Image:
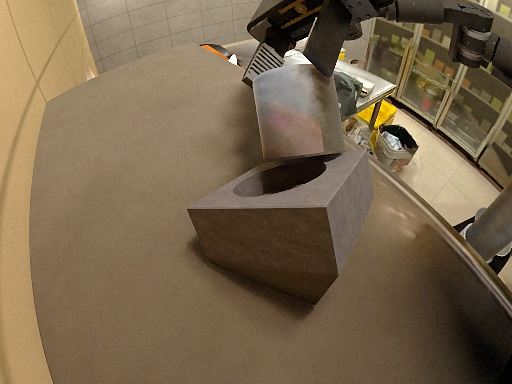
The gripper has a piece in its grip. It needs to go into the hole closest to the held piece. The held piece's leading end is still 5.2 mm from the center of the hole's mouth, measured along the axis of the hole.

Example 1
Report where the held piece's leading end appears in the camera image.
(304, 152)

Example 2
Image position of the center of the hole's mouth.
(279, 176)

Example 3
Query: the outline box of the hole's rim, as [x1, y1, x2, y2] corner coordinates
[233, 161, 326, 196]

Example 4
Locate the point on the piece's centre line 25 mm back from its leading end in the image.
(298, 115)

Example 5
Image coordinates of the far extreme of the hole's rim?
(279, 166)

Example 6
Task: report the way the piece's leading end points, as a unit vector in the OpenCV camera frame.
[0.15, 0.97, 0.18]

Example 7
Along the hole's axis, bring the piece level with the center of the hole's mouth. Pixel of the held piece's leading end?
(305, 159)

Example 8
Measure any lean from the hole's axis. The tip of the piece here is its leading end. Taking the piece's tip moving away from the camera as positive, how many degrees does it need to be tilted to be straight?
7.2°

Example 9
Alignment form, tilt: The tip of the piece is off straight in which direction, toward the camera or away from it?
The tip is off straight by 7.2° toward the camera.

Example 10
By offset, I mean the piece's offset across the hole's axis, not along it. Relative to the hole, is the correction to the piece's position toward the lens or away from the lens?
Toward the lens

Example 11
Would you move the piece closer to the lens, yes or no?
Yes

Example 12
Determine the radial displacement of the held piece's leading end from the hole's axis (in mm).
33.5 mm
